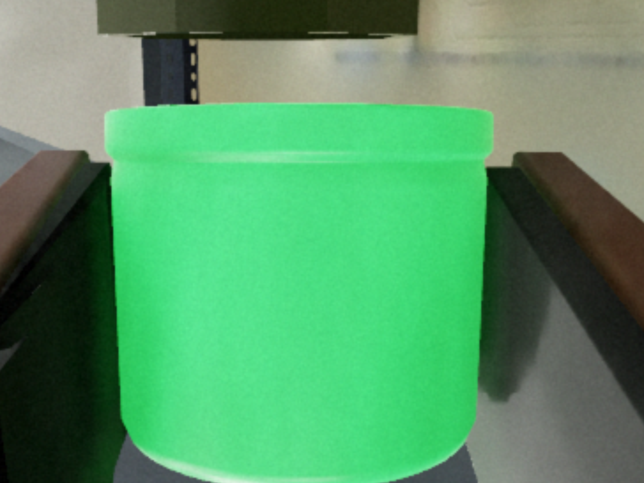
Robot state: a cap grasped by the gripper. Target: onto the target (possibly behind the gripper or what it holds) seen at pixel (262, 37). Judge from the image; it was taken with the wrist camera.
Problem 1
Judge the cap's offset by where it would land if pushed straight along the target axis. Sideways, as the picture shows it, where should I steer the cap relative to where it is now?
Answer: Further left
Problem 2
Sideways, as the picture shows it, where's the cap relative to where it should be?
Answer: Too far right
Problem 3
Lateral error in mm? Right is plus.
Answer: 2.9 mm
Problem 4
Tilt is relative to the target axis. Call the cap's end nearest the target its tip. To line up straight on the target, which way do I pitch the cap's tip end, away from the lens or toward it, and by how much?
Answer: Toward the lens, 7°
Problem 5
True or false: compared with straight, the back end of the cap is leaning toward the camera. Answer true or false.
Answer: true
